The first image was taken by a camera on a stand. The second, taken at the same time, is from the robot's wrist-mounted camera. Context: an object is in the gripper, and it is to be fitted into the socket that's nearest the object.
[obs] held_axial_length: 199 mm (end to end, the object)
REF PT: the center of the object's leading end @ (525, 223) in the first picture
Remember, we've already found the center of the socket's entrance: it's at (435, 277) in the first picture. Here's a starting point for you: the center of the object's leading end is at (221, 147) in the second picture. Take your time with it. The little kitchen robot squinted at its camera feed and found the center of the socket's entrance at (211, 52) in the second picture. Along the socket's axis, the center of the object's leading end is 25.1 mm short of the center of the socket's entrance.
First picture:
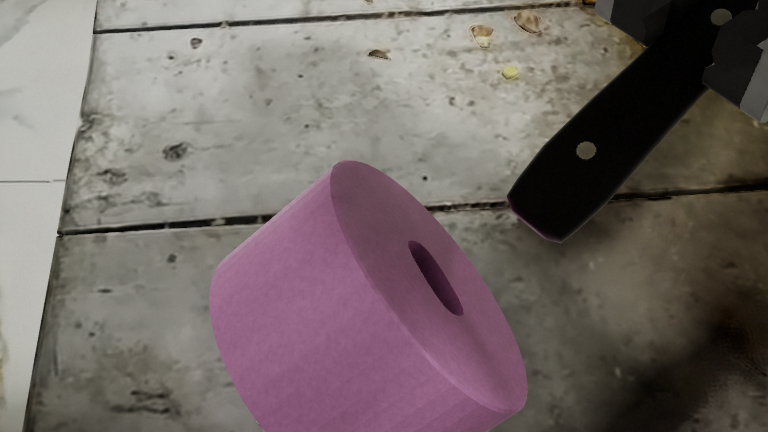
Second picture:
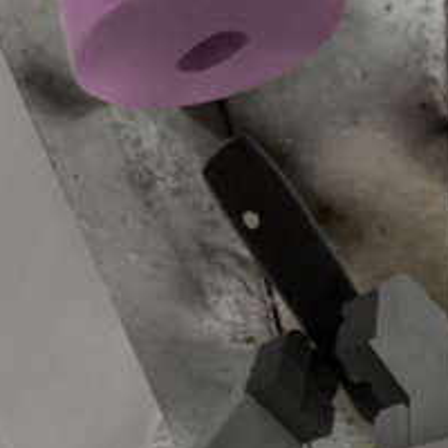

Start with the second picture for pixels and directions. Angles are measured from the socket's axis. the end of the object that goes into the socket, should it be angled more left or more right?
right
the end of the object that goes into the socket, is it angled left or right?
left
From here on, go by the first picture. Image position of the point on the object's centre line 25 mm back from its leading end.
(607, 143)
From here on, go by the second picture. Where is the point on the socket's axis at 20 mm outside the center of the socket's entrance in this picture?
(231, 124)
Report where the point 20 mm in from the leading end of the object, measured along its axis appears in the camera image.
(265, 215)
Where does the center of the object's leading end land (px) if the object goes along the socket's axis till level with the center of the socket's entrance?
(196, 56)
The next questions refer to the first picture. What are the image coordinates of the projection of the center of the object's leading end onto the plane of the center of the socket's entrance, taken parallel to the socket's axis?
(437, 287)
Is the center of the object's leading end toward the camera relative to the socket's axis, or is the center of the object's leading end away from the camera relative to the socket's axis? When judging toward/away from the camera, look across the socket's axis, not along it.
Toward
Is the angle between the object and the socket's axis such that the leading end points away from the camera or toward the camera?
Toward
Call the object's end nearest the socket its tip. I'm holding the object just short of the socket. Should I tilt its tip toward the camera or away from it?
Away from the camera.
